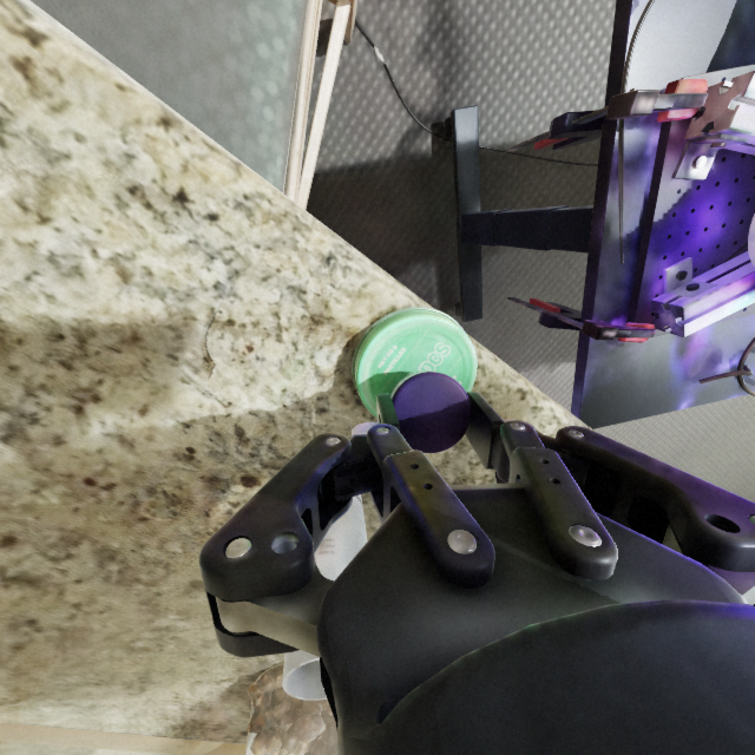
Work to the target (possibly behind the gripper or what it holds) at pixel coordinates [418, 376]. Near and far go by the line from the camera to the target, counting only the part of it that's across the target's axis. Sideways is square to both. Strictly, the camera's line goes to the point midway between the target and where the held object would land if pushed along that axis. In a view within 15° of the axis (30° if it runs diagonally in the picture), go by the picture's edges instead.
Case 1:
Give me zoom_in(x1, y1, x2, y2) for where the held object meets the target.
zoom_in(290, 250, 580, 540)
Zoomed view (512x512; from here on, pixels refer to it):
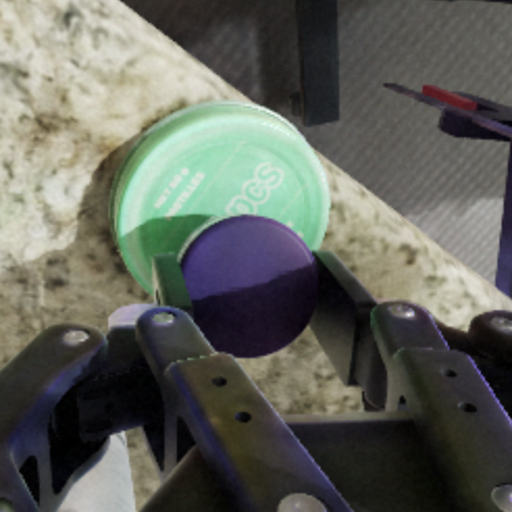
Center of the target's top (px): (226,223)
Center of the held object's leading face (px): (239,280)
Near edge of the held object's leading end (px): (202,223)
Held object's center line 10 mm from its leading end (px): (245,285)
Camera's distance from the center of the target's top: 18.3 cm
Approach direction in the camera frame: [-0.14, -0.42, 0.90]
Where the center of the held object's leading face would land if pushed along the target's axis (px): (223,252)

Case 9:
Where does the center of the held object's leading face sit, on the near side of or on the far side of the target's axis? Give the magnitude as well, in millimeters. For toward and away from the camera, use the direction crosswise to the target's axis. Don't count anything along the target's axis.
9 mm to the far side

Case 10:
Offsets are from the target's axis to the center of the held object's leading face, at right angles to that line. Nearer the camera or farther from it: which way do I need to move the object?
Nearer the camera.

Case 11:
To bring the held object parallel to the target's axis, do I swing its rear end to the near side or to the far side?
Far side

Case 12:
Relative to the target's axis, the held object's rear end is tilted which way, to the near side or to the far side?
Near side
